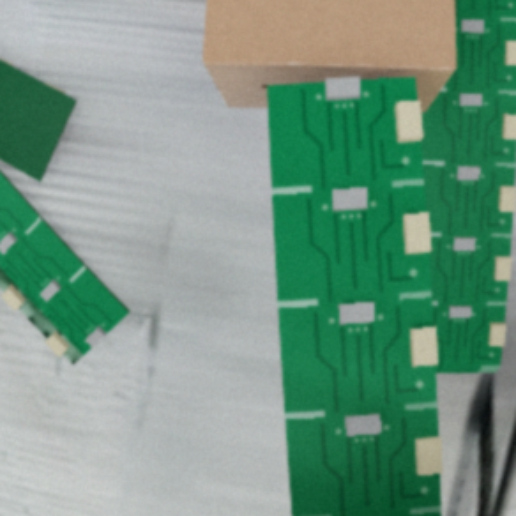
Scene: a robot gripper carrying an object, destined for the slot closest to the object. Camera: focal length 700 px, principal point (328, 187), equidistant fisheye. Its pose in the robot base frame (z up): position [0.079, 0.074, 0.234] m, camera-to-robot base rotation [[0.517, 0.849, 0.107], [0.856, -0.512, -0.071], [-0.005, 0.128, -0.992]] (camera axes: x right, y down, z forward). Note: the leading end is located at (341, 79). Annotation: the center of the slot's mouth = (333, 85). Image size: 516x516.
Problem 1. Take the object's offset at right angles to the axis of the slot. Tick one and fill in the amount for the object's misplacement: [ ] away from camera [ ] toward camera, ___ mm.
Toward camera, 19 mm
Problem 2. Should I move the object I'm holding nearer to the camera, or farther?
I should move it farther.
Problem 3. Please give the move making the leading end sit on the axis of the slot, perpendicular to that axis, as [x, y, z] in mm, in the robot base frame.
[3.0, -3.8, -18.4]
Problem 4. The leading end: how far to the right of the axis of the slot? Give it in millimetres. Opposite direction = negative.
2
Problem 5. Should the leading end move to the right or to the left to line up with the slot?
left
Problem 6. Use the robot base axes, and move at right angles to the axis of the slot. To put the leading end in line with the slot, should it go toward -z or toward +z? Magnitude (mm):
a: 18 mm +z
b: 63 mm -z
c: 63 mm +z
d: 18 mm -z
d
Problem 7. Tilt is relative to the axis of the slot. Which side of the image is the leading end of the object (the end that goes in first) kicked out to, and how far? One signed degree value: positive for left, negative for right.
4.8°
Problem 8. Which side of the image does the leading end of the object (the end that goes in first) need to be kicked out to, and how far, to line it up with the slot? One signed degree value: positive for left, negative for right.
-4.8°
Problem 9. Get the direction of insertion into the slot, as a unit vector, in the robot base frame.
[-0.82, 0.52, -0.24]
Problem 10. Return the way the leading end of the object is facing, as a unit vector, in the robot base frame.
[-0.86, 0.45, -0.25]
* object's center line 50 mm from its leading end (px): (357, 327)
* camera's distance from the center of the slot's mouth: 16.3 cm
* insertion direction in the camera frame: [0.02, -0.99, 0.11]
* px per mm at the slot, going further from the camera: 1.1
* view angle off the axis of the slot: 75.2 degrees
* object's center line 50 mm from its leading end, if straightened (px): (336, 327)
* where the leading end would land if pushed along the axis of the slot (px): (341, 62)
